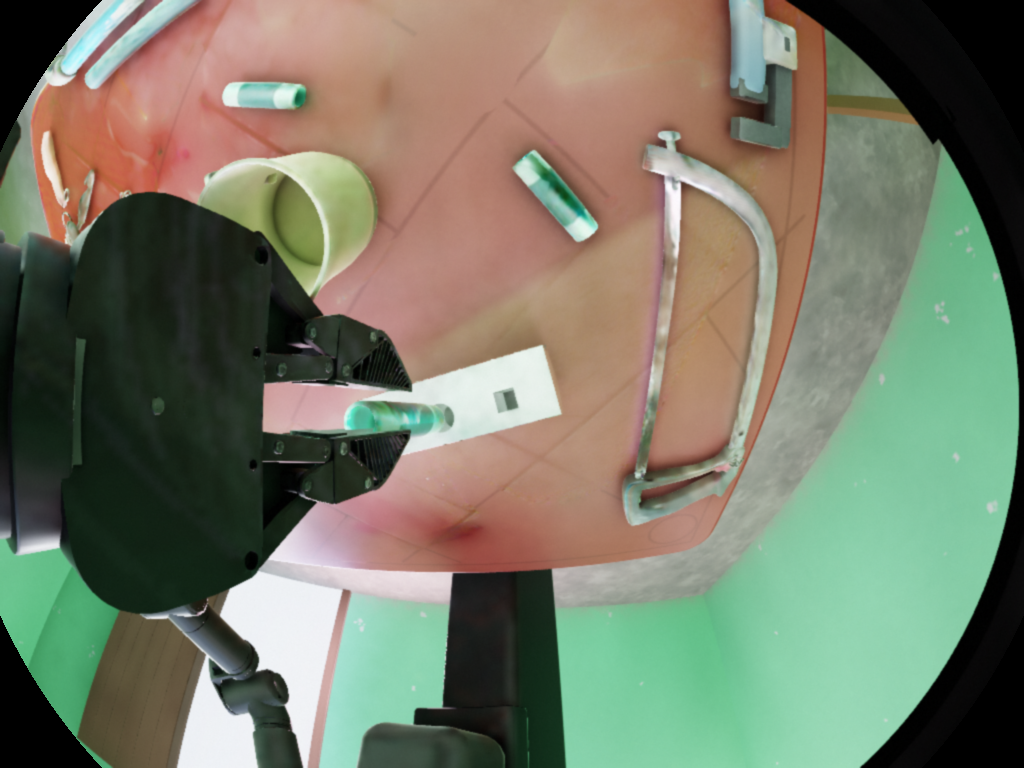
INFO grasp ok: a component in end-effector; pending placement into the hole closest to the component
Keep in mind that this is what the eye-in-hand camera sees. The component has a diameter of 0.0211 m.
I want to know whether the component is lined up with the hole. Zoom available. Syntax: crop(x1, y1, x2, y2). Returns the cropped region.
crop(350, 340, 480, 470)
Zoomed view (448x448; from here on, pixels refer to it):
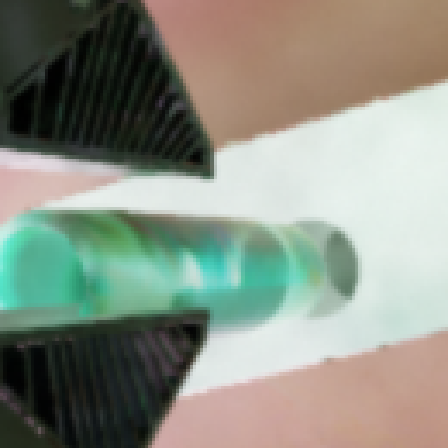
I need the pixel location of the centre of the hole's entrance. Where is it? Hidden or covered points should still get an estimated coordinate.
(311, 269)
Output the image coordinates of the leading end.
(280, 274)
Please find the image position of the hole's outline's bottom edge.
(320, 318)
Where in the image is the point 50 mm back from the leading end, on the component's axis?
(171, 278)
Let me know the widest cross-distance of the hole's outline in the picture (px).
101 px
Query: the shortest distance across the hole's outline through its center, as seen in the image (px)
93 px
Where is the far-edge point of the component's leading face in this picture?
(234, 282)
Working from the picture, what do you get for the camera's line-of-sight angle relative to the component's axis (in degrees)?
21°
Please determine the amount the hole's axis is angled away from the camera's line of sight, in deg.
20°
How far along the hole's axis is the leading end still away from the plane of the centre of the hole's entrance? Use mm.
28.8 mm
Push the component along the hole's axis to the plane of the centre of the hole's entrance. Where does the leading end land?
(328, 265)
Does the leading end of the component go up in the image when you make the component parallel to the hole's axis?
yes
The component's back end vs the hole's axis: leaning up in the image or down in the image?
up
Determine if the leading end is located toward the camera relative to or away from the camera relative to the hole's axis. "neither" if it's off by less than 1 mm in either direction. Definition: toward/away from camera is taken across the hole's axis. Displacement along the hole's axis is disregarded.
toward
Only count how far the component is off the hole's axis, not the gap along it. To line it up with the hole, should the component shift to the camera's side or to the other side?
the other side
